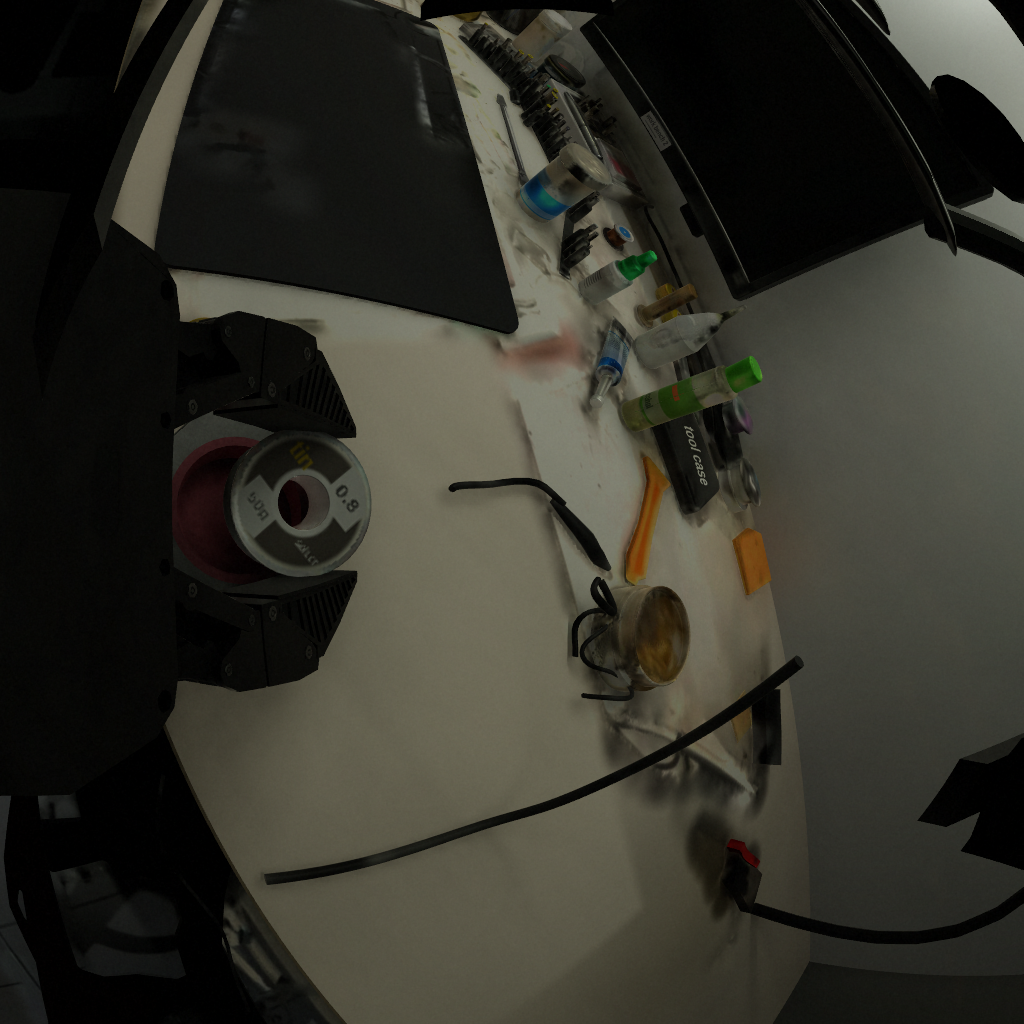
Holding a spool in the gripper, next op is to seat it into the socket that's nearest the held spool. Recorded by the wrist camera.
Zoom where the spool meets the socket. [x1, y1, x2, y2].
[100, 320, 450, 670]
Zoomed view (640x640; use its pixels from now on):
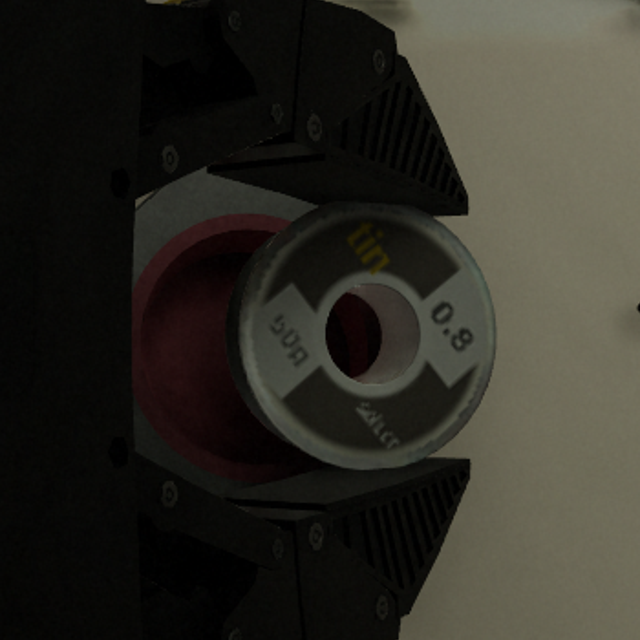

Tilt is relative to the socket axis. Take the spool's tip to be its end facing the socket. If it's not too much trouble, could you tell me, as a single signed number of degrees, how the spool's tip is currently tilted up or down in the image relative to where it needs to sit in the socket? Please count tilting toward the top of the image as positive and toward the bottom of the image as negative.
+14°

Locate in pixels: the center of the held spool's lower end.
[340, 335]

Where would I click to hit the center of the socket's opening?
[256, 344]

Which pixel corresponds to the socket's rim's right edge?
[368, 365]

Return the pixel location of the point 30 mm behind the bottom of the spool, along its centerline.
[373, 337]

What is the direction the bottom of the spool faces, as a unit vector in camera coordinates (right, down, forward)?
[-0.63, -0.02, 0.78]

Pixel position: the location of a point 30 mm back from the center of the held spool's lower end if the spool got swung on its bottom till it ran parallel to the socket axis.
[374, 302]

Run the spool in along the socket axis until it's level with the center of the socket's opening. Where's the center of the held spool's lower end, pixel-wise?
[330, 345]
